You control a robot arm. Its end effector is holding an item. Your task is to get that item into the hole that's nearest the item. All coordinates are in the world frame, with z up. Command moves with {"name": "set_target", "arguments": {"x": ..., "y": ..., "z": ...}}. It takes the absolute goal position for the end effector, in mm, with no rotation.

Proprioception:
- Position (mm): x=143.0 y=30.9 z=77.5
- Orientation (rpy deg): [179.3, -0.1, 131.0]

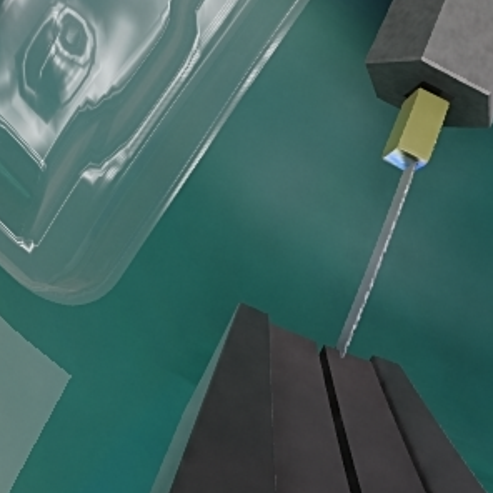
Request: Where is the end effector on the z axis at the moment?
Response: 77.5
